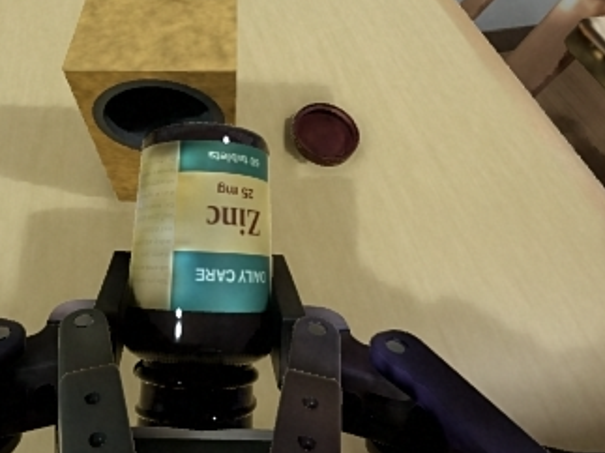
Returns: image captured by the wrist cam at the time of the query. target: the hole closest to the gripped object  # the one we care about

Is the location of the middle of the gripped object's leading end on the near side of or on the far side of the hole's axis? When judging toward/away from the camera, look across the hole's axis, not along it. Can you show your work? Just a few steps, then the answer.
Leading end at [206, 139], hole at [159, 120]
Gap along the axis ≈ 17.6 mm
Pushed straight in, it lands at [208, 101]
Its miss has a component of 23.9 px to the near side
Scale that way ≈ 1.37 px/mm
Offset = 23.9 / 1.37 = 17.4 mm
Answer: Near side
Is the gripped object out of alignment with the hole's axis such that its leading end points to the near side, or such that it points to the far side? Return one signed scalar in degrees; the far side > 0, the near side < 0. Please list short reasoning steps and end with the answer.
If it were straight, the gripped object would be seen about 59° from end-on
It's seen about 74° from end-on
Its tail end leans 74 - 59 = 15° to the far side, so its leading end points to the near side
Answer: -15
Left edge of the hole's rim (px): [103, 115]
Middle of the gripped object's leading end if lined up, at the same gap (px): [153, 157]
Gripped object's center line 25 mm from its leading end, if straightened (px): [202, 203]
